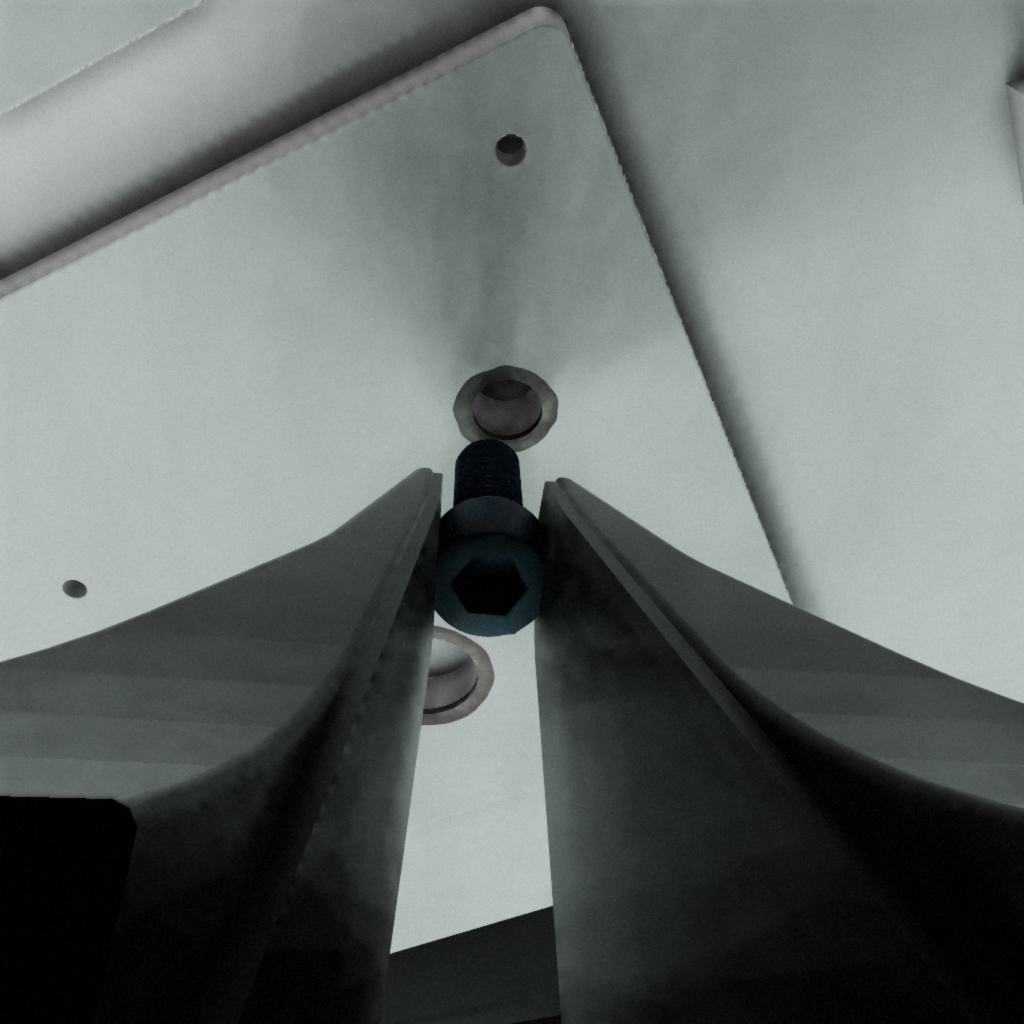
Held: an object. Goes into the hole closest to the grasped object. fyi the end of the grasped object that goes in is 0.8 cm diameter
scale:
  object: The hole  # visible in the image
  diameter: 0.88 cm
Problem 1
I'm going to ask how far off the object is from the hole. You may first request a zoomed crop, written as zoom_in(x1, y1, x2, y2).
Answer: zoom_in(270, 350, 610, 690)
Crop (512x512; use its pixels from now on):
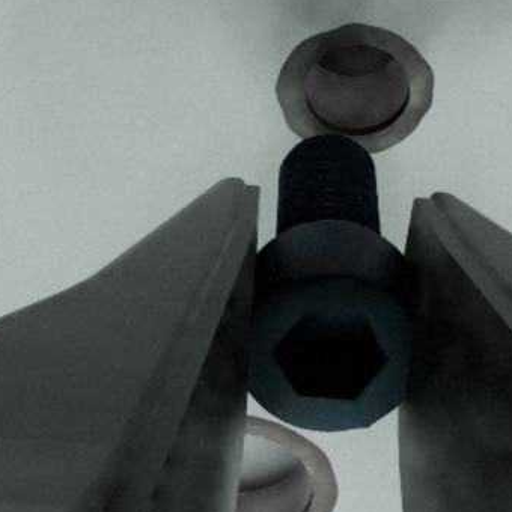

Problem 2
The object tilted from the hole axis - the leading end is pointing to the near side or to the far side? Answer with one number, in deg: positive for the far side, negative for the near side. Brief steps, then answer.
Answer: If it were straight, the object would be seen about 34° from end-on
It's seen about 25° from end-on
Its rear end leans 34 - 25 = 9° to the near side, so its leading end points to the far side
Answer: 9

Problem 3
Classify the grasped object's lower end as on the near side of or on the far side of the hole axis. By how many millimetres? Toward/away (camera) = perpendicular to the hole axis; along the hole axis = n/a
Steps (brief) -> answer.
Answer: Leading end at (327, 176), hole at (357, 91)
Gap along the axis ≈ 6.1 mm
Pushed straight in, it lands at (325, 136)
Its miss has a component of 43.2 px to the far side
Scale that way ≈ 9.99 px/mm
Offset = 43.2 / 9.99 = 4.3 mm
Answer: 4.3 mm to the far side
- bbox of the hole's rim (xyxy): [304, 44, 410, 135]
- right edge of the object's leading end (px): (376, 173)
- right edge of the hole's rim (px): (410, 88)
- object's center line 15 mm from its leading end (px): (328, 261)
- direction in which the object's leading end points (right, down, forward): [-0.03, -0.46, 0.89]
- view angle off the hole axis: 31°
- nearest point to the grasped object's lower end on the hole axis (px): (360, 130)
